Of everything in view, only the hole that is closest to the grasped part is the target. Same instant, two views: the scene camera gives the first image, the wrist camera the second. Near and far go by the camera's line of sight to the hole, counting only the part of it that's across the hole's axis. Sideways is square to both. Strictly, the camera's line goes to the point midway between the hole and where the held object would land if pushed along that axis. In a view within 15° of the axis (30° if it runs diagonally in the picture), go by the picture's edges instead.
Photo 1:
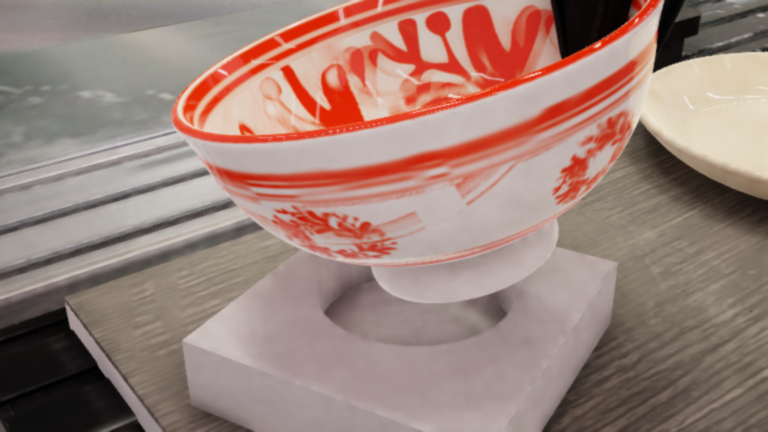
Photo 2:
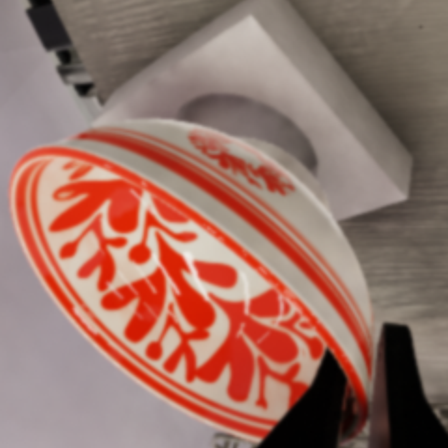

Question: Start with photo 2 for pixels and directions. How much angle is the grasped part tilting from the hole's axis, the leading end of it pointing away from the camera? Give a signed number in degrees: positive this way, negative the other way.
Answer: 3

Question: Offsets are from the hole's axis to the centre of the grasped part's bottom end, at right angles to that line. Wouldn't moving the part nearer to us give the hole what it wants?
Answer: Yes

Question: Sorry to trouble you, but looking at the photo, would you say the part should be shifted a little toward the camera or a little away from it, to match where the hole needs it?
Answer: toward
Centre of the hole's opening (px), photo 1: (415, 287)
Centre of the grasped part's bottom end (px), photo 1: (465, 253)
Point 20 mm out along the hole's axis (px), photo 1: (415, 221)
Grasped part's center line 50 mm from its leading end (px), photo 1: (418, 74)
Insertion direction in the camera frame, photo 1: [0.01, 0.88, 0.47]
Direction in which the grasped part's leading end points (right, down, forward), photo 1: [0.26, 0.87, 0.41]
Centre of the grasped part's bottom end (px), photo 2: (266, 197)
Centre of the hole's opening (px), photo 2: (242, 154)
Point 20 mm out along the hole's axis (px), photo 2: (223, 198)
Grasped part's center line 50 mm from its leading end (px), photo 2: (181, 305)
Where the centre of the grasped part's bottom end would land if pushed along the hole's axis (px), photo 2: (275, 173)
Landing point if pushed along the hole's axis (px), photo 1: (464, 290)
